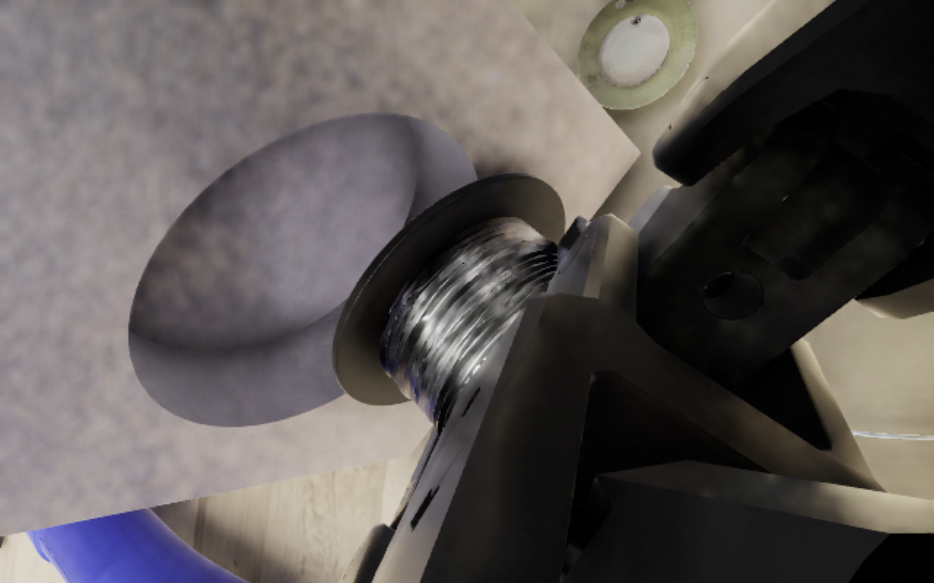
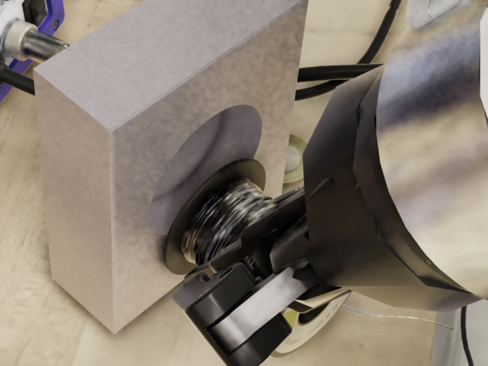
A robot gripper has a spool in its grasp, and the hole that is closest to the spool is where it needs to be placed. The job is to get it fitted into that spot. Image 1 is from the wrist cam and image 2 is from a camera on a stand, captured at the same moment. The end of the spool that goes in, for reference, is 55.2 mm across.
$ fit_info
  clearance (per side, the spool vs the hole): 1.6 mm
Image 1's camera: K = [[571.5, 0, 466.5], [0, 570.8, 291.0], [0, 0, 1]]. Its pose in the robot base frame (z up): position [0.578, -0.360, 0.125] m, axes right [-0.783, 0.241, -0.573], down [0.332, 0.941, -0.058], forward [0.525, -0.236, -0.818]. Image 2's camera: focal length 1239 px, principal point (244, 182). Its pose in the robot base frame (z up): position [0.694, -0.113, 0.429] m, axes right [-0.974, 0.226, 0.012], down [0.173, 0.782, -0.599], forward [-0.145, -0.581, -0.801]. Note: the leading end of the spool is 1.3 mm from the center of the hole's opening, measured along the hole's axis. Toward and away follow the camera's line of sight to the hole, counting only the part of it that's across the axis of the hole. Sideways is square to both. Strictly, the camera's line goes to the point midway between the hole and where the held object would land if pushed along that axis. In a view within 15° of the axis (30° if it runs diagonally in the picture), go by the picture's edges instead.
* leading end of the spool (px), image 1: (456, 296)
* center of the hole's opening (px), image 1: (336, 289)
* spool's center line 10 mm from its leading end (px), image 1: (489, 329)
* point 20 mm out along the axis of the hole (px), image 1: (411, 377)
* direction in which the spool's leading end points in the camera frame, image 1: [-0.62, -0.61, 0.48]
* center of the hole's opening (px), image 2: (207, 171)
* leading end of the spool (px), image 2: (213, 215)
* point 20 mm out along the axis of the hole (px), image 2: (246, 201)
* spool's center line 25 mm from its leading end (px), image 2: (259, 253)
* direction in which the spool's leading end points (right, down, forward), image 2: [-0.71, -0.56, 0.41]
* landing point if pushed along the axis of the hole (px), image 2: (211, 213)
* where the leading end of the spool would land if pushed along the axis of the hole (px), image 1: (452, 292)
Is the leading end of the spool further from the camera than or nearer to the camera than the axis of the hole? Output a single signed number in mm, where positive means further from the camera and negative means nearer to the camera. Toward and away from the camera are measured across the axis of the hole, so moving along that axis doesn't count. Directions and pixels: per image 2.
26.5
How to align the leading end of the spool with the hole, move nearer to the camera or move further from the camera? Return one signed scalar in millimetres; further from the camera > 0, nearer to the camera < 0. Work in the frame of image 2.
-26.5
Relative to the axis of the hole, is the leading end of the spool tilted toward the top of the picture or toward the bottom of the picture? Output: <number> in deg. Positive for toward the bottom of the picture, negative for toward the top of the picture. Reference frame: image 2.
0
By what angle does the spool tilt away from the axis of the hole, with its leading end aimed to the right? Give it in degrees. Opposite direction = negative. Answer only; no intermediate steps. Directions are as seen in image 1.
0
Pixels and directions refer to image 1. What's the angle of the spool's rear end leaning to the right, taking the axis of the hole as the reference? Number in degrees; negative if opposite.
0
